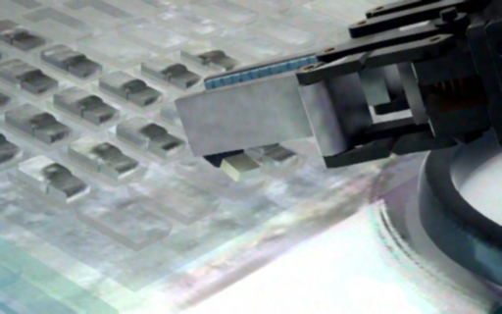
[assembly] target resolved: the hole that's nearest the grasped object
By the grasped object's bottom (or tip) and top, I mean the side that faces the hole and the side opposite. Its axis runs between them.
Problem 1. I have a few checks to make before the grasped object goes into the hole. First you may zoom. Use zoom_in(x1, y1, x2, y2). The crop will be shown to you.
zoom_in(180, 50, 350, 220)
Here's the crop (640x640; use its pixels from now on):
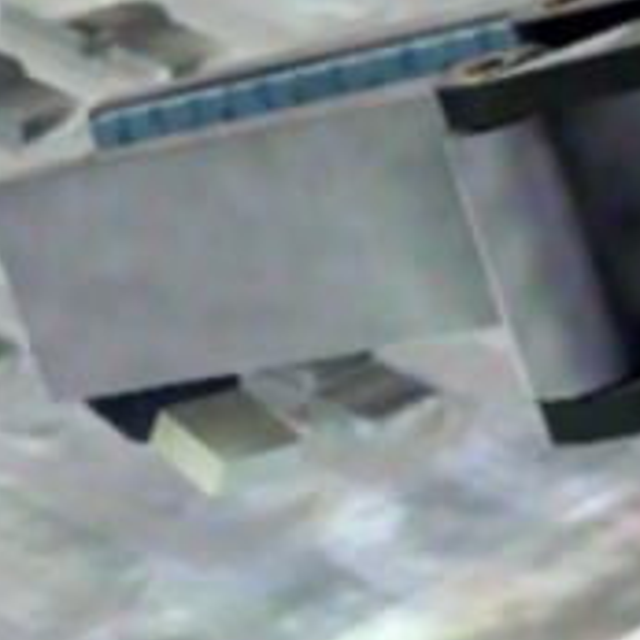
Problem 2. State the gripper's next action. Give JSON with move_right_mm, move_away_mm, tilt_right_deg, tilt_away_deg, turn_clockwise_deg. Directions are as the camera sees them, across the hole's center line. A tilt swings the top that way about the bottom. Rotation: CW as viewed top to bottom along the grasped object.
{"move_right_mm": -0.6, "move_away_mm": 7.8, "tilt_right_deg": -12, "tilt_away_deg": 4, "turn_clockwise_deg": -6}
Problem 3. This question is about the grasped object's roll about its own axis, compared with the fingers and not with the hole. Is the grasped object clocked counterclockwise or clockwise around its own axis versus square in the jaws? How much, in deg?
Clockwise, 21°
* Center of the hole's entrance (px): (148, 451)
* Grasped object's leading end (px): (157, 419)
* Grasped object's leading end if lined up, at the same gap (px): (154, 383)
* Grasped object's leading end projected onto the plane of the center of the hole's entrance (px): (151, 487)
